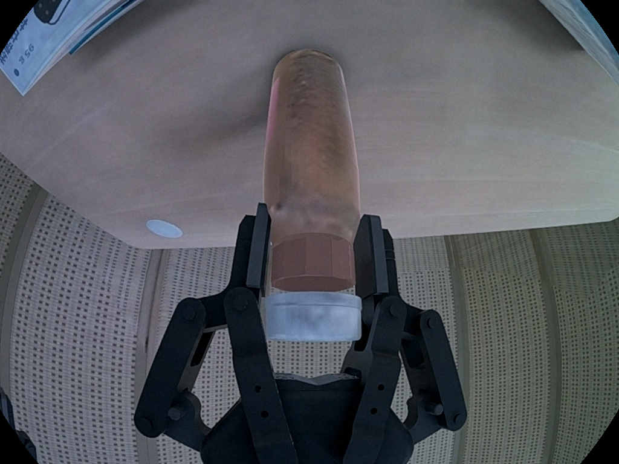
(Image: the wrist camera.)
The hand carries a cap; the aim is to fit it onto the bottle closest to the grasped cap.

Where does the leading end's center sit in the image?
(313, 300)
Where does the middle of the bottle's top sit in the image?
(312, 286)
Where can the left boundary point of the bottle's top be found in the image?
(270, 285)
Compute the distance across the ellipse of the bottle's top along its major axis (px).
85 px
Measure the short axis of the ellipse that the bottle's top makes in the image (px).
19 px
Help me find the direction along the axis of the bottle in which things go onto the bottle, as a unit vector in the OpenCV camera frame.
[0.02, -0.90, 0.43]
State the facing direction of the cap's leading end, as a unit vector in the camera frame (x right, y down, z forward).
[0.01, -0.90, 0.43]
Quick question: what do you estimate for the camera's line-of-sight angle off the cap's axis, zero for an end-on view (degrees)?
80°
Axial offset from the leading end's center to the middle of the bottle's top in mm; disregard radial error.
5.2 mm
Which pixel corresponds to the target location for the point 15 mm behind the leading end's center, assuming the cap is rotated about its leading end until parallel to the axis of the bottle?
(312, 335)
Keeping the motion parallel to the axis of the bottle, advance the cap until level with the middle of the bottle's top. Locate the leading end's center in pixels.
(313, 289)
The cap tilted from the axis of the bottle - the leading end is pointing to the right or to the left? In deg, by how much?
0°
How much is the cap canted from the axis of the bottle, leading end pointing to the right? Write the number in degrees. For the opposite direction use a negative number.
0
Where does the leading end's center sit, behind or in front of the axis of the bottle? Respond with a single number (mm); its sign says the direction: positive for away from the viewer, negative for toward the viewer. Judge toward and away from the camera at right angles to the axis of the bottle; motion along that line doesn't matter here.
5.7
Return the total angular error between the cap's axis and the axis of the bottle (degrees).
0°
